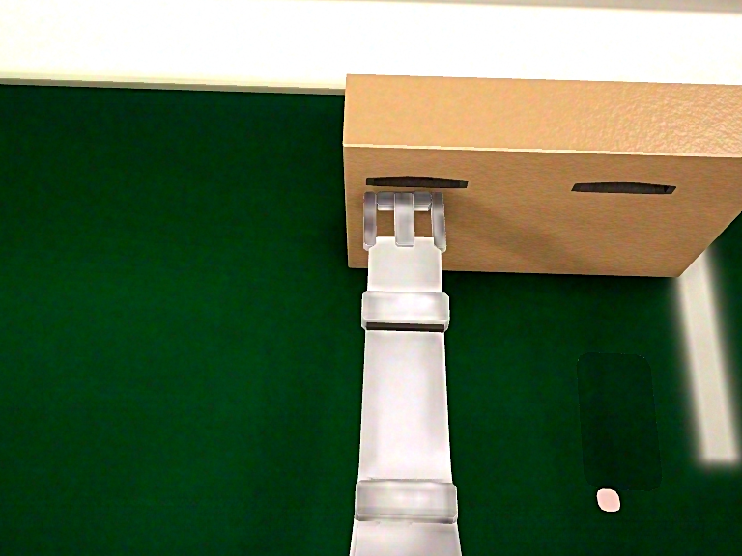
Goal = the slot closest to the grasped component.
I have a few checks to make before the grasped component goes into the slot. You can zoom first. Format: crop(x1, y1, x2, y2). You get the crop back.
crop(180, 80, 560, 460)
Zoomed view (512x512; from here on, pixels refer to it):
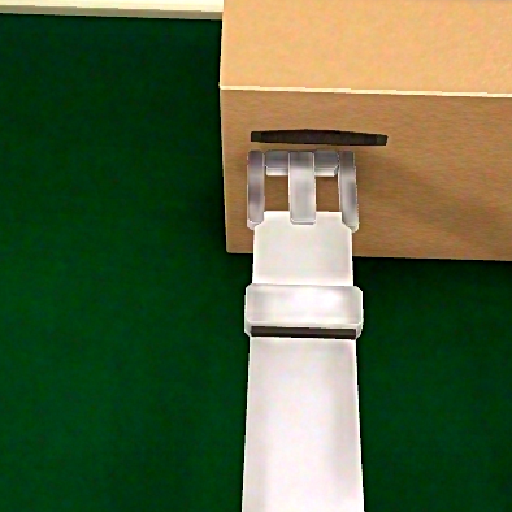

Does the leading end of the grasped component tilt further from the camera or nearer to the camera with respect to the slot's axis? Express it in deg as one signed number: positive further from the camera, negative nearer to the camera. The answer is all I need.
10

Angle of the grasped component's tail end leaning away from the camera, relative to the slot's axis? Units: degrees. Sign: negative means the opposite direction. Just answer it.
-10

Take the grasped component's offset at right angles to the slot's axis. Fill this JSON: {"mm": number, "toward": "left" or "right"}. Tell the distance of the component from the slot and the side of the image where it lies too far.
{"mm": 3.3, "toward": "left"}

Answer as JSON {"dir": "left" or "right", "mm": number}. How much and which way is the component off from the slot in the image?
{"dir": "left", "mm": 3.3}

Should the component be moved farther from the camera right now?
No

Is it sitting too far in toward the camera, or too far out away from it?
Too far out away from it

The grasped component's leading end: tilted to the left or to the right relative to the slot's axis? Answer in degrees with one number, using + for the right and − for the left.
0
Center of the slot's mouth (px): (319, 137)
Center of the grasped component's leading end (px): (301, 150)
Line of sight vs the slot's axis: 60 degrees
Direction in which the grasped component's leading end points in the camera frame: [0.04, -0.84, 0.55]
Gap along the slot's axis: 0.18 cm
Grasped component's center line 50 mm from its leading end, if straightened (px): (298, 402)
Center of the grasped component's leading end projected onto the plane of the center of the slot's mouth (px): (301, 142)
